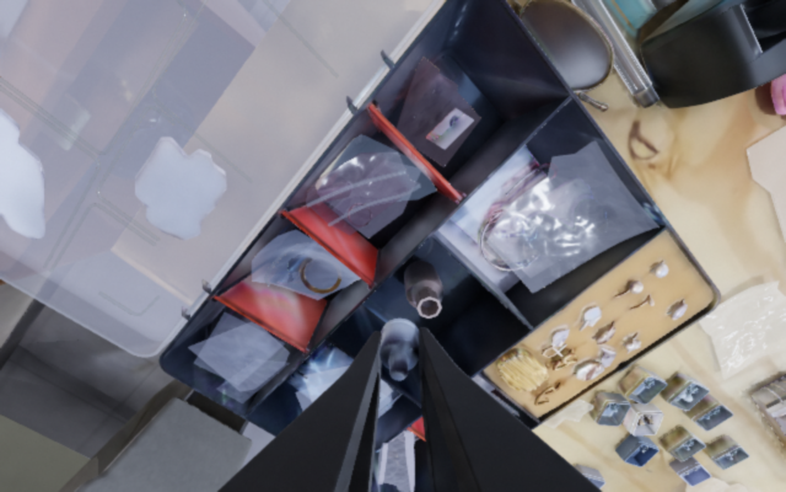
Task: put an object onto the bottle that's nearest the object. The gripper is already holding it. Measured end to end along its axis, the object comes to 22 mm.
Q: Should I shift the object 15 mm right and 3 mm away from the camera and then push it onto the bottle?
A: Not yet. Tilt the object's tail end 3° right, pivoting on its leading end. Then make that move, and guide it straight on.

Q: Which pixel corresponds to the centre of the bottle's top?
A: [429, 307]

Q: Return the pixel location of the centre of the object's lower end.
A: [400, 335]

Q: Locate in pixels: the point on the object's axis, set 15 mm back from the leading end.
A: [399, 360]

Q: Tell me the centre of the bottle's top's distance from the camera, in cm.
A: 13.5 cm

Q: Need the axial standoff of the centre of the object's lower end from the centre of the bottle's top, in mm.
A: 22

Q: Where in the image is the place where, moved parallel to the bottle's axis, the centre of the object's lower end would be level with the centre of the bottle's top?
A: [399, 306]

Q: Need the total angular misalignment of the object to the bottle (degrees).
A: 4
